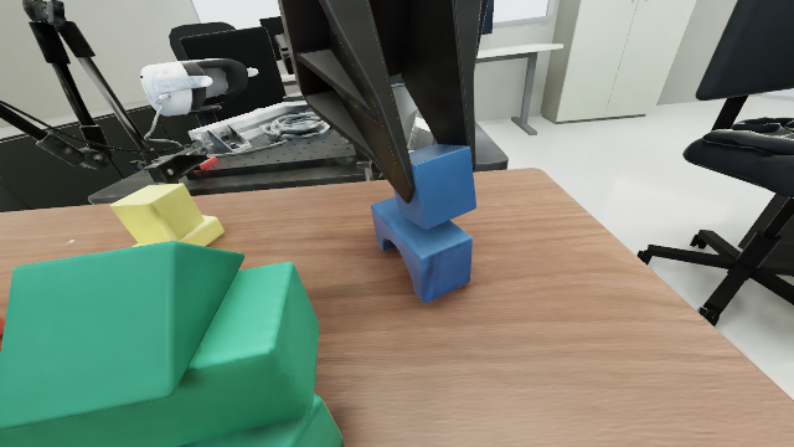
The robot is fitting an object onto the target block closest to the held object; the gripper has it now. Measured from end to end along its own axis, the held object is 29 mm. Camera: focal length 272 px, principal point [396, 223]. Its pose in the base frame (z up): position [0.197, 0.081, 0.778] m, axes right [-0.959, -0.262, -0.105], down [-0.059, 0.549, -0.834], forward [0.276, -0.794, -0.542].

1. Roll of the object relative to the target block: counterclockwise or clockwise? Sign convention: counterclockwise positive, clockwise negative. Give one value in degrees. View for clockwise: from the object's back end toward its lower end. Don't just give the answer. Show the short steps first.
Across its lower end, its midline runs from [411, 221] to [459, 202]
Matched to the target block, that would run from [411, 221] to [459, 202]
So it's rolled about 0°
Final answer: 0
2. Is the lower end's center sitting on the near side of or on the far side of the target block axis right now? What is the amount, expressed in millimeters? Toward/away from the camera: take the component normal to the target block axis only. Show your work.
Lower end at [436, 211], target block at [415, 218]
Gap along the axis ≈ 6.4 mm
Pushed straight on, it lands at [436, 222]
Its miss has a component of 5.4 px to the near side
Scale that way ≈ 1.04 px/mm
Offset = 5.4 / 1.04 = 5.2 mm
Final answer: Near side, 5.2 mm
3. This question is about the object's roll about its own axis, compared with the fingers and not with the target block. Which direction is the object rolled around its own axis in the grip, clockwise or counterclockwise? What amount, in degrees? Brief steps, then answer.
Across its lower end, its midline runs from [411, 221] to [459, 202]
Square in the fingers, that would run from [410, 221] to [460, 202]
So it's rolled about 1° counterclockwise
Final answer: Counterclockwise, 1°
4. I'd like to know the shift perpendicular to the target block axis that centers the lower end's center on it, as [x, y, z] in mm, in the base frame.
[11.8, -2.8, 0.0]
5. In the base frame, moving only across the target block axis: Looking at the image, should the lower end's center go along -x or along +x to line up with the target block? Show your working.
Move right ≈ -11.0 mm, along [-0.98, -0.21, 0.00]
Move to the far side ≈ 5.1 mm, along [0.21, -0.98, 0.00]
x: -11.0 × -0.98 + 5.1 × 0.21 = 11.9 mm
Final answer: +x
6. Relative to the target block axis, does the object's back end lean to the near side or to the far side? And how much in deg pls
Far side, 8°
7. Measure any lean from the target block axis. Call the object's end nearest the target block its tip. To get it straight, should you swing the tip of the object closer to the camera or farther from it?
farther
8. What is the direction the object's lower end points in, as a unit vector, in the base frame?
[-0.15, 0.12, -0.98]
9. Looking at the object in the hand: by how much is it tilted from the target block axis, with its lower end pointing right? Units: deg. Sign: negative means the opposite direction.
7
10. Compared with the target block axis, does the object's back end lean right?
No
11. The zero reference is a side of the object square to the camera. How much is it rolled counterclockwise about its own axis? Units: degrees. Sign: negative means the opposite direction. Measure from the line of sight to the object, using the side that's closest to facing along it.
29
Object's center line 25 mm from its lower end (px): [427, 162]
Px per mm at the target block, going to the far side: 1.0
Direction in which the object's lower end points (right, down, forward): [0.22, 0.89, 0.40]
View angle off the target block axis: 58°
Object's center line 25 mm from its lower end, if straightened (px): [434, 163]
